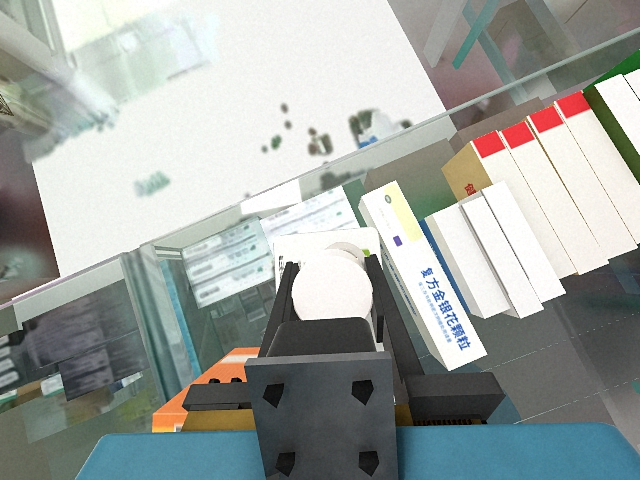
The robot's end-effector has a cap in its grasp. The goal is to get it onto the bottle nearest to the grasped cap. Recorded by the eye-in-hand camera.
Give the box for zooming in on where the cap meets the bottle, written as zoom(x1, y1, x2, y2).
zoom(280, 220, 400, 340)
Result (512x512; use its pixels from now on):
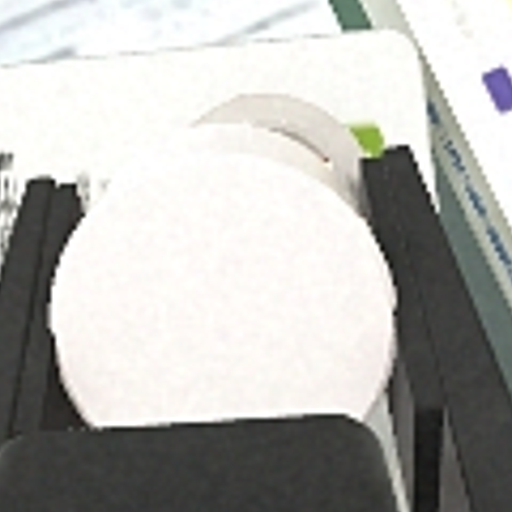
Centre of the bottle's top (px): [268, 199]
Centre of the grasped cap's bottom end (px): [226, 264]
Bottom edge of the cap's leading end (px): [227, 401]
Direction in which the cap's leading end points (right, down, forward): [0.08, -0.09, 0.99]
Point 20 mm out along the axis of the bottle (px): [270, 200]

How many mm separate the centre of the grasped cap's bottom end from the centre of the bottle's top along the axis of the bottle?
Can't tell exactly from nearly end-on: roughly 6 to 24 mm. A side view would settle it.
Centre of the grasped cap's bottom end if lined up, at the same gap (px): [270, 200]
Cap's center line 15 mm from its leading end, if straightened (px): [223, 273]
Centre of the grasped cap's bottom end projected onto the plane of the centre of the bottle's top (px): [229, 254]

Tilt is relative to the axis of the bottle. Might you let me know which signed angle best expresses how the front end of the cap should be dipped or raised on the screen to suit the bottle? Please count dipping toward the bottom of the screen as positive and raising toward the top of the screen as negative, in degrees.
+11°

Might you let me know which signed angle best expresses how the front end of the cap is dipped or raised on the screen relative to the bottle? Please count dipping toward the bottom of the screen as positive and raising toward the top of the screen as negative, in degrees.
-11°

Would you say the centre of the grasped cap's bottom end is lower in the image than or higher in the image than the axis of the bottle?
Lower

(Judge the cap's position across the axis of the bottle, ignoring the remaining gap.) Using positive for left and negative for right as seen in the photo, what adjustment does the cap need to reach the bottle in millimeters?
-6.4 mm

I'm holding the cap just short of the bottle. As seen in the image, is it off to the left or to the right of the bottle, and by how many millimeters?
To the left, 6.4 mm
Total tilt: 11°
